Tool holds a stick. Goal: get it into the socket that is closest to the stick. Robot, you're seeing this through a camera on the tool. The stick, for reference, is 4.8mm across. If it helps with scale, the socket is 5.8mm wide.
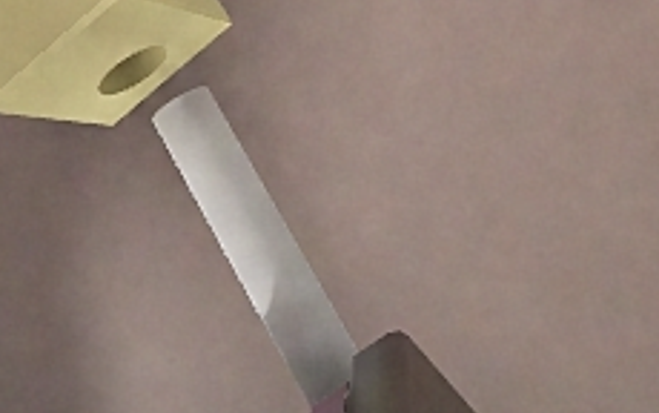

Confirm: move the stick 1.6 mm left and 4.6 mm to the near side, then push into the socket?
No. Tilt the stick's rear end 3 degrees right and 6 degrees to the near side, pivoting on its leading end. Then make that move, and slide it straight in.

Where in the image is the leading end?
[180, 104]

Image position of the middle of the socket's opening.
[133, 70]

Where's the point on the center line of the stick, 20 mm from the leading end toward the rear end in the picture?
[316, 347]

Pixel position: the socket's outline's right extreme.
[166, 48]

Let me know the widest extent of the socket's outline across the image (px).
80 px

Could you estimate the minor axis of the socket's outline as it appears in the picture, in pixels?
28 px

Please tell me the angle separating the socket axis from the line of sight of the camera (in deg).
69 degrees

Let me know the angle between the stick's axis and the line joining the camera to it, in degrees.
77 degrees

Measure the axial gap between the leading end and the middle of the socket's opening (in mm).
2.5 mm

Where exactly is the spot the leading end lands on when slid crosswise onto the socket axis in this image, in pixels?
[150, 98]

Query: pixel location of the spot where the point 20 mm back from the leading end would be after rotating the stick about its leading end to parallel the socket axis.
[326, 336]

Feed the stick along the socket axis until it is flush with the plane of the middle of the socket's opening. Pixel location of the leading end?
[163, 77]
